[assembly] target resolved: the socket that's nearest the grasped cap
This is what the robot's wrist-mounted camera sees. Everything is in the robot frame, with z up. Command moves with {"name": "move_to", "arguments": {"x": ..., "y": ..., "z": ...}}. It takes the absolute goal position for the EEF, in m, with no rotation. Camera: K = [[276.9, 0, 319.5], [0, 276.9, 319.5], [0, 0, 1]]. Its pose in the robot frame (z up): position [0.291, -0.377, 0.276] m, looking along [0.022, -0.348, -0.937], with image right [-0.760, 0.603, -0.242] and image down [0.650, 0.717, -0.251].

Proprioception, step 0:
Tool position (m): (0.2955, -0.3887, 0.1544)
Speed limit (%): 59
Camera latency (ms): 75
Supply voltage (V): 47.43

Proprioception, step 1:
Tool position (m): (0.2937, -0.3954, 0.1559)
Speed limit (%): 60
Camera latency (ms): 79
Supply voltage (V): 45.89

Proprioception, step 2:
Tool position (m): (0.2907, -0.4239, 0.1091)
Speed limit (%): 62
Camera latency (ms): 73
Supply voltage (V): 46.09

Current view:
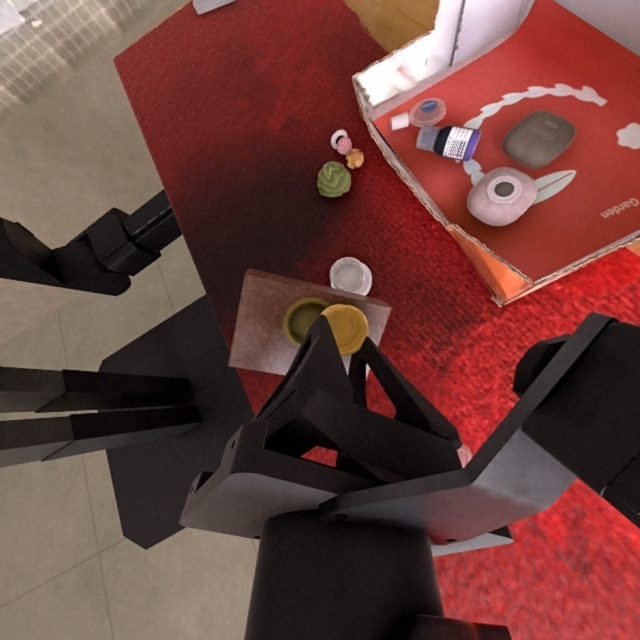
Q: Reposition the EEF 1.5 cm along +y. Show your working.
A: Now at (0.2907, -0.4239, 0.1091)
Move by (0.0000, 0.0150, 0.0000)
x: 0.2907 + 0.0000 = 0.2907
y: -0.4239 + 0.0150 = -0.4089
z: 0.1091 + 0.0000 = 0.1091
Answer: {"name": "move_to", "arguments": {"x": 0.2907, "y": -0.4089, "z": 0.1091}}
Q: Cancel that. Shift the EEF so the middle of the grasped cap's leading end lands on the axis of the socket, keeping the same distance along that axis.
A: {"name": "move_to", "arguments": {"x": 0.3049, "y": -0.4310, "z": 0.1133}}
